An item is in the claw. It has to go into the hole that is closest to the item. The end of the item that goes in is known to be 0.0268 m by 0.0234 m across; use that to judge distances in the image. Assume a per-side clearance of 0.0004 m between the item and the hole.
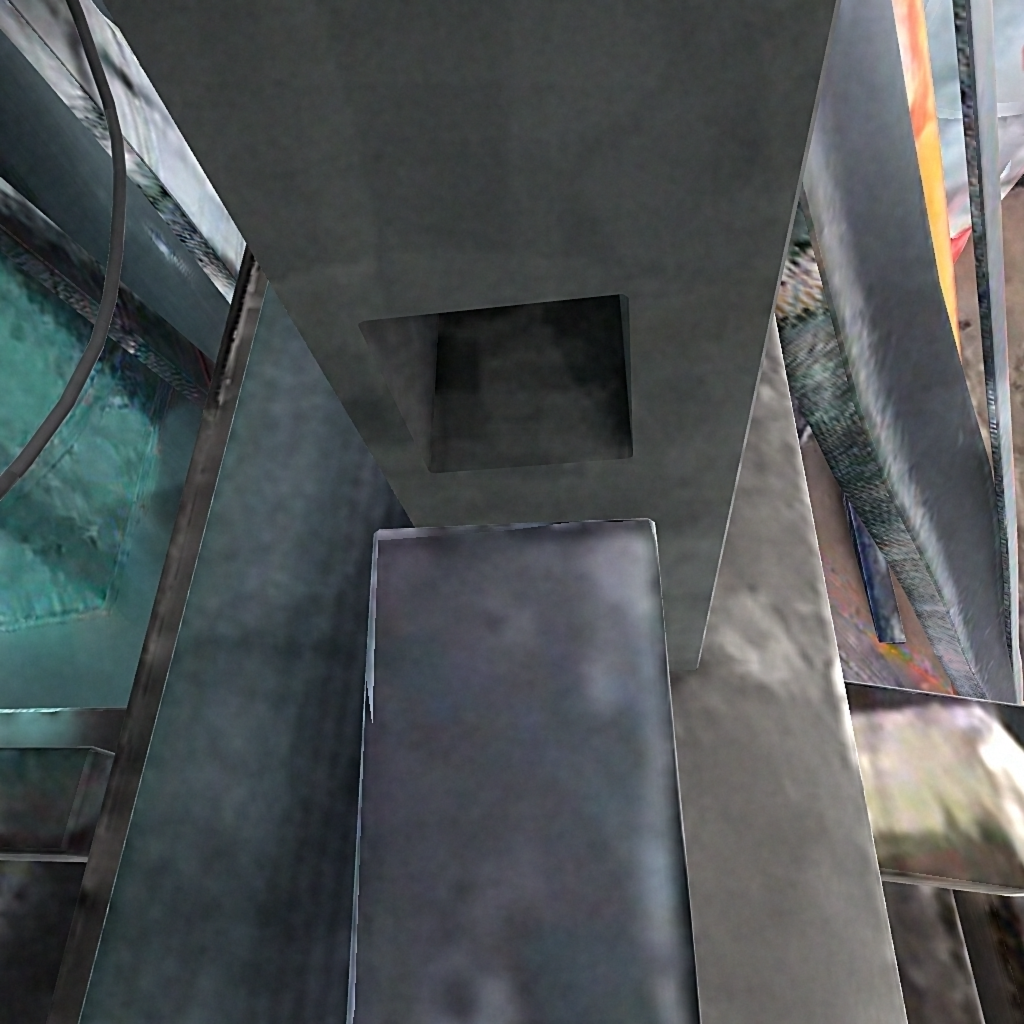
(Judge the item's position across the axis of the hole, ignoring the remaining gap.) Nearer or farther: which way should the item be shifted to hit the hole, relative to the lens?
Farther

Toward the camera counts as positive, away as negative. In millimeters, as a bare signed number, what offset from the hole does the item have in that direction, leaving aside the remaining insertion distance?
0.7

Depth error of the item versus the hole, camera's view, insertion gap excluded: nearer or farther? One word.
nearer

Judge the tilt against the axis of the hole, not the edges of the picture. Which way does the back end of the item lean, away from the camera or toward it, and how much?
Away from the camera, 12.6 degrees.
